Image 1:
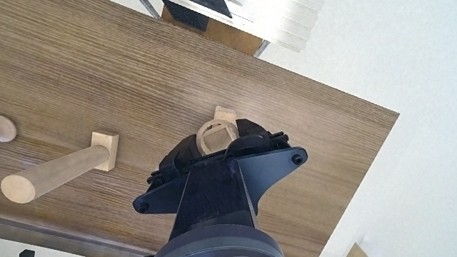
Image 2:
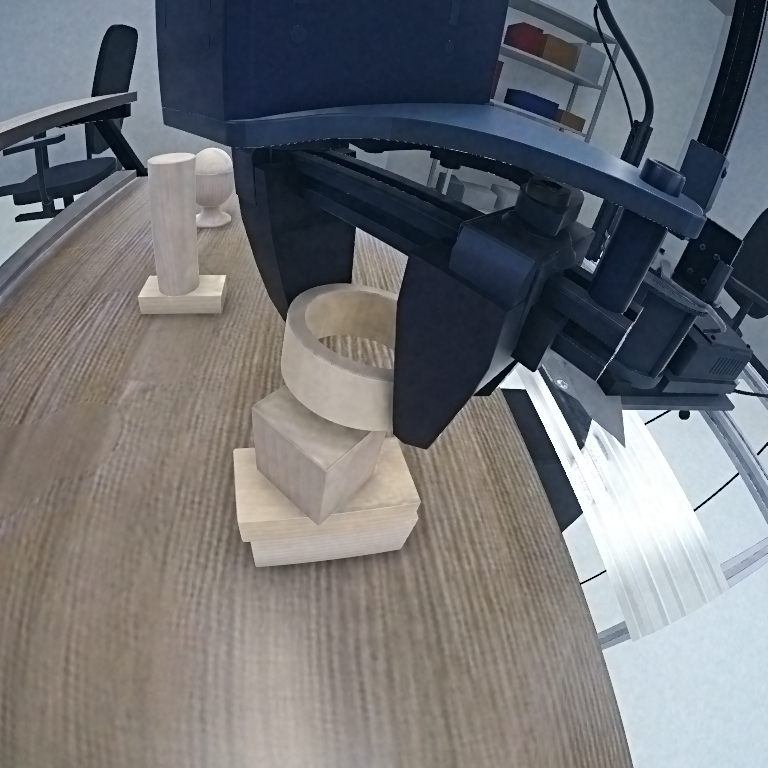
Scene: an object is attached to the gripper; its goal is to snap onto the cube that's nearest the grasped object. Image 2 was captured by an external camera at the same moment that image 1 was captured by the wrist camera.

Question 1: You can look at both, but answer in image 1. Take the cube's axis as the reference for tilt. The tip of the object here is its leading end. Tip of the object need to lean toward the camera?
Yes
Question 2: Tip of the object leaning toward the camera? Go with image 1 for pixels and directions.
No
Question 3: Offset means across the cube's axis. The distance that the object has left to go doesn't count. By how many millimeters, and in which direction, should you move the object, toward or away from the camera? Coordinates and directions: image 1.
8.8 mm away from the camera
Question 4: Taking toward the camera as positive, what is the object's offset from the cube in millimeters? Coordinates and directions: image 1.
8.8 mm
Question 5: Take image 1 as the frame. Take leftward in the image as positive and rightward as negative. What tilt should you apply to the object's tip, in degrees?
2.1°
